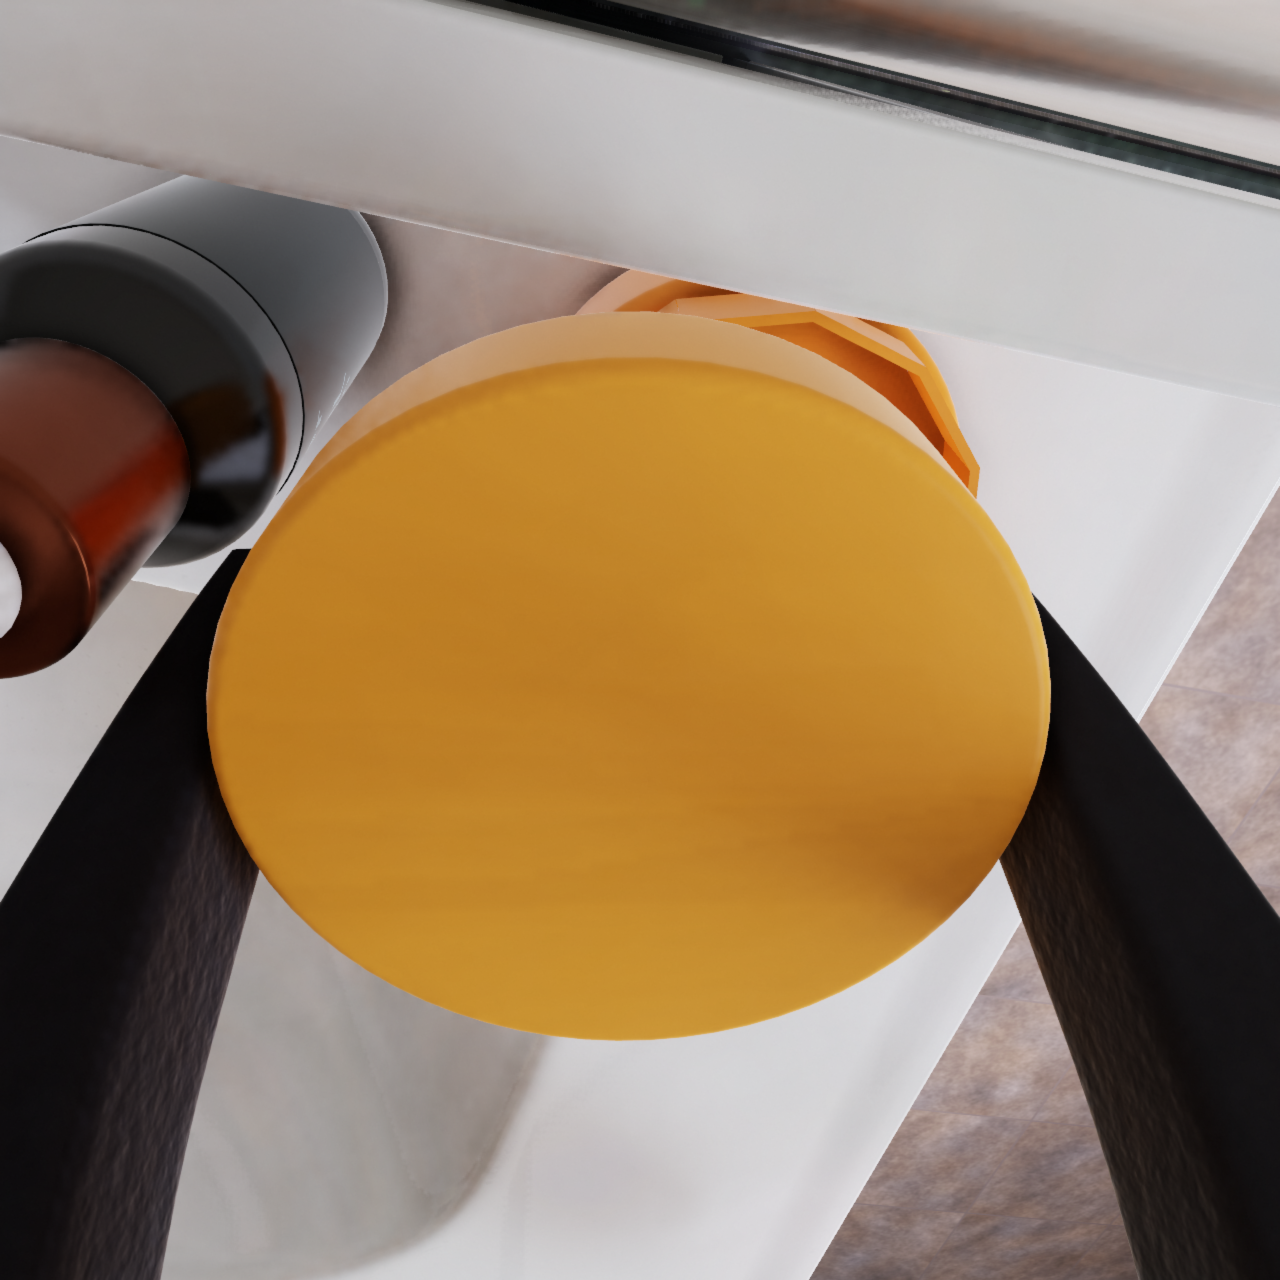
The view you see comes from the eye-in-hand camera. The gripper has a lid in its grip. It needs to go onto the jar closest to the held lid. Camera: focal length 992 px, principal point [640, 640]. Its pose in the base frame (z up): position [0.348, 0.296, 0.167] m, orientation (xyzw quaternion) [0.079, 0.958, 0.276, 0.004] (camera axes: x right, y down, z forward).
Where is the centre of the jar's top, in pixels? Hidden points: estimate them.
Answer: [752, 541]
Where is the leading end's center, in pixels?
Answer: [629, 678]
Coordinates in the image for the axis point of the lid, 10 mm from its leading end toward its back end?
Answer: [631, 737]
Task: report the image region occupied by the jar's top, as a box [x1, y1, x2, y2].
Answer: [524, 311, 976, 723]
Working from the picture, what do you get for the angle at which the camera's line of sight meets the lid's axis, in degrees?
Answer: 34 deg
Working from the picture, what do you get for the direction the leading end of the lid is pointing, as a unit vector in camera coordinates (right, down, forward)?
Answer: [-0.03, -0.52, 0.85]
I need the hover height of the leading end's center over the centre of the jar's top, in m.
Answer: 0.0462 m
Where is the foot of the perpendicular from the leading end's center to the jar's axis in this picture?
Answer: [808, 734]
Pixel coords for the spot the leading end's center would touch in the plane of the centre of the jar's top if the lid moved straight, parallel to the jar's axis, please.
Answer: [621, 495]
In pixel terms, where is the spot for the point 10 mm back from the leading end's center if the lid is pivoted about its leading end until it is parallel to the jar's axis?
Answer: [632, 738]
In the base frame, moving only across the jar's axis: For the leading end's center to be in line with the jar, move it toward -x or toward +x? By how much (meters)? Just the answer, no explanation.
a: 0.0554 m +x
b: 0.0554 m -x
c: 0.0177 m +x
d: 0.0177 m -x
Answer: d
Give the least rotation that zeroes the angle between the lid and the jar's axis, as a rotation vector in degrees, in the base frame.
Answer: [-1, 0, 0]
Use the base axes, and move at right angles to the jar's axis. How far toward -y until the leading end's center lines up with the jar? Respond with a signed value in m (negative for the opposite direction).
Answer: -0.0106
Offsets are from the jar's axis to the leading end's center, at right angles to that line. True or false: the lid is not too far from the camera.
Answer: True
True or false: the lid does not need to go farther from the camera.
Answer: False
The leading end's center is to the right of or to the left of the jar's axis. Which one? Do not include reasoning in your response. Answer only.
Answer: left
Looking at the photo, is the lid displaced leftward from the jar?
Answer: Yes
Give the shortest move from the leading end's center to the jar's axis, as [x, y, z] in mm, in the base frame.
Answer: [-17.7, 10.6, 0.0]
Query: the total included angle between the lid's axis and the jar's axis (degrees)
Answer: 1 deg
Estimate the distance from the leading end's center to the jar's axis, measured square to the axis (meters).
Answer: 0.0206 m
